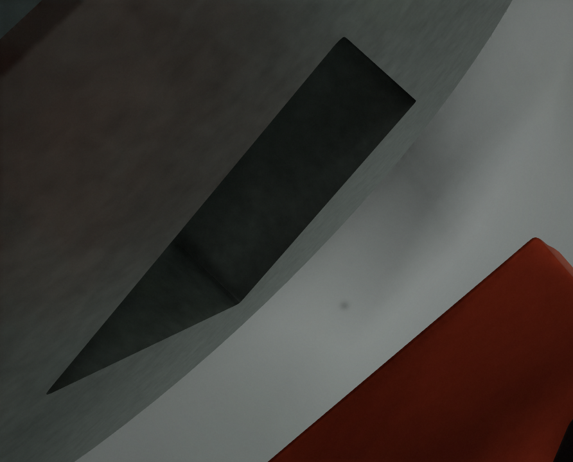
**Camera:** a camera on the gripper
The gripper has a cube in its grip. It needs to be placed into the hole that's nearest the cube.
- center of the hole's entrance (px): [274, 213]
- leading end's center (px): [425, 347]
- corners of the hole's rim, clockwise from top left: [343, 34], [416, 101], [239, 303], [42, 397]
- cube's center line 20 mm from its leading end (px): [492, 433]
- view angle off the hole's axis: 76.8°
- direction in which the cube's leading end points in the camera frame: [-0.62, -0.75, 0.23]

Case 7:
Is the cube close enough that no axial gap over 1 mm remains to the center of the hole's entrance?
no
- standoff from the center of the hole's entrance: 38.4 mm
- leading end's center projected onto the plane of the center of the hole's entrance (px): [282, 213]

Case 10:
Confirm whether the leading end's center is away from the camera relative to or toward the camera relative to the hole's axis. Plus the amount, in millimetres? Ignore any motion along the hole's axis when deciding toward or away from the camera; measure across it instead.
away, 4.3 mm

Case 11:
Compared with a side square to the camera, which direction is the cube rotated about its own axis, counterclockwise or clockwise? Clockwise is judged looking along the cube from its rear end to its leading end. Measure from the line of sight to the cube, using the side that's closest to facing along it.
counterclockwise

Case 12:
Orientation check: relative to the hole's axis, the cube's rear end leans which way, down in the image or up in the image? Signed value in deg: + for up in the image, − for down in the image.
-8.9

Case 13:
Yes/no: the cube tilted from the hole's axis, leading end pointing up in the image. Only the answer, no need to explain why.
yes

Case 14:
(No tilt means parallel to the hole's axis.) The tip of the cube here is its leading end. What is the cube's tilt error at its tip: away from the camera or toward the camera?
The tip is off by 9.5° away from the camera.
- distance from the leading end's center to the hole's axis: 4.5 mm
